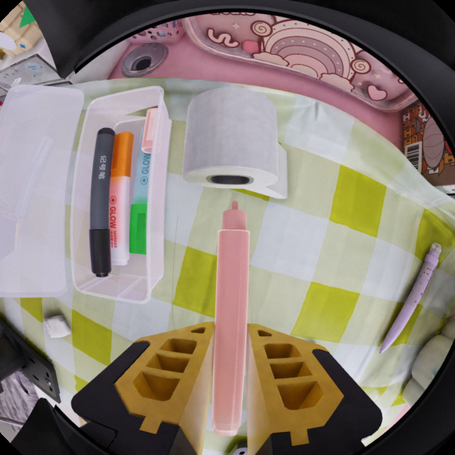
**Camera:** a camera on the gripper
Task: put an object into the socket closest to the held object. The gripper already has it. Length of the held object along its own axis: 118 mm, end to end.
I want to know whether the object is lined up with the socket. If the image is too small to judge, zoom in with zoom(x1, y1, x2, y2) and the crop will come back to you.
zoom(170, 100, 380, 310)
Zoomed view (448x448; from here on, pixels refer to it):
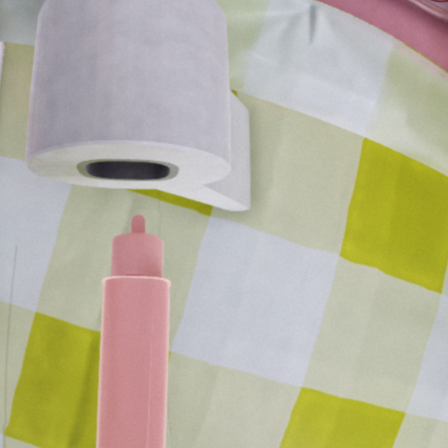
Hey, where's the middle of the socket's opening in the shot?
(127, 171)
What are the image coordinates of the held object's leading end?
(138, 214)
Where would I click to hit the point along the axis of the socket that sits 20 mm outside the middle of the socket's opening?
(125, 255)
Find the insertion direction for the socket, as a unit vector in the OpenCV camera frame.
[0.03, -1.00, -0.01]
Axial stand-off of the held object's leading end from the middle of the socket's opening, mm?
11 mm
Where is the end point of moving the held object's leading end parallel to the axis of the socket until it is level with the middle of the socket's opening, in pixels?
(139, 167)
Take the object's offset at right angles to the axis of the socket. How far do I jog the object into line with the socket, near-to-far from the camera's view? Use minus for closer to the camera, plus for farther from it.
+4 mm
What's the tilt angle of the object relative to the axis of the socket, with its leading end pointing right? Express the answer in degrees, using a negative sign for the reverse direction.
+0.1
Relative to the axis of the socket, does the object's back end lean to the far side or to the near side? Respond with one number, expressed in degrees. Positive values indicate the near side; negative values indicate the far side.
+15.1
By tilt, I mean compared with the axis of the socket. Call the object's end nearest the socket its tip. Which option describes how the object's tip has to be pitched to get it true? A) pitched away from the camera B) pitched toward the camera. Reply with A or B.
B
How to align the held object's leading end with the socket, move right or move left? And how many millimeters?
3 mm left
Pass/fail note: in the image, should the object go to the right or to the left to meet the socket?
To the left
